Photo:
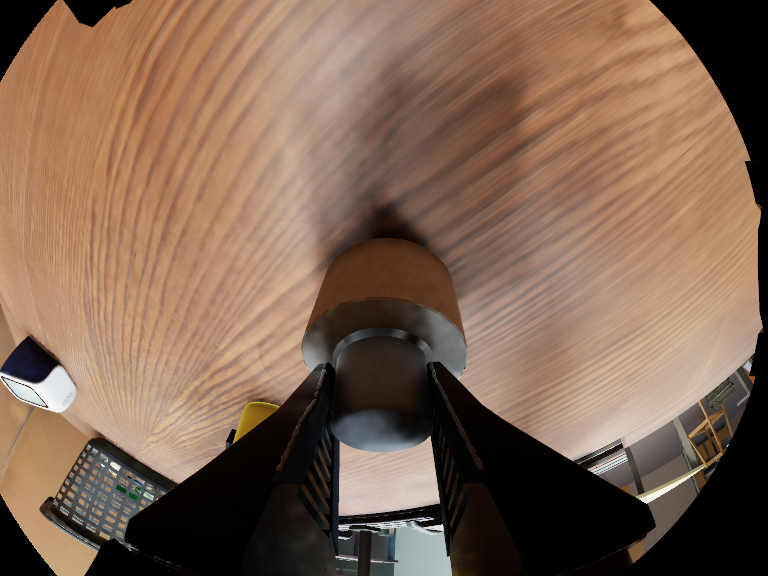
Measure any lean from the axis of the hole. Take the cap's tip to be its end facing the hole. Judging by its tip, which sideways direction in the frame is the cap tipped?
Left
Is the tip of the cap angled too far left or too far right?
Too far left
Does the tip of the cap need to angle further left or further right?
Further right
